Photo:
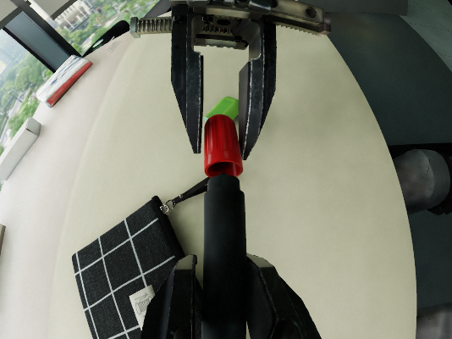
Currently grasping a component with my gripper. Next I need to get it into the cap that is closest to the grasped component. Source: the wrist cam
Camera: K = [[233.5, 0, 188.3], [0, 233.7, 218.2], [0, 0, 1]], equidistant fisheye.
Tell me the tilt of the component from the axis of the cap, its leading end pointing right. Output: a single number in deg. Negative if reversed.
2

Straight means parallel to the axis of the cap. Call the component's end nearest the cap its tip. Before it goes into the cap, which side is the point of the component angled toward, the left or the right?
It's angled toward the right.

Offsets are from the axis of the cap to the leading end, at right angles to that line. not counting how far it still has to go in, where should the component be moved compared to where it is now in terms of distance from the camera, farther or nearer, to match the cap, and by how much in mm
farther, 2 mm

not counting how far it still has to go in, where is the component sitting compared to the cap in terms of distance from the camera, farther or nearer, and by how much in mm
nearer, 2 mm

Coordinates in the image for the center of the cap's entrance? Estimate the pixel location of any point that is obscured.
(223, 170)

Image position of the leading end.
(223, 173)

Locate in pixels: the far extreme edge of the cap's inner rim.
(224, 178)

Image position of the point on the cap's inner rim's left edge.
(207, 171)

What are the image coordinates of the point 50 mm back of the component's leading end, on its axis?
(224, 279)

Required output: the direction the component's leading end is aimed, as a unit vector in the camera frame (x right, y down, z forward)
[0.03, -0.95, 0.32]

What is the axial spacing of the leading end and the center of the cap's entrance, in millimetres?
2 mm

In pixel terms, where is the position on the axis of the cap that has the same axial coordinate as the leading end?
(224, 174)

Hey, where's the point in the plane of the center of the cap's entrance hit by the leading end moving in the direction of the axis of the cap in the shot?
(223, 169)

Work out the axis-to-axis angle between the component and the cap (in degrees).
2°
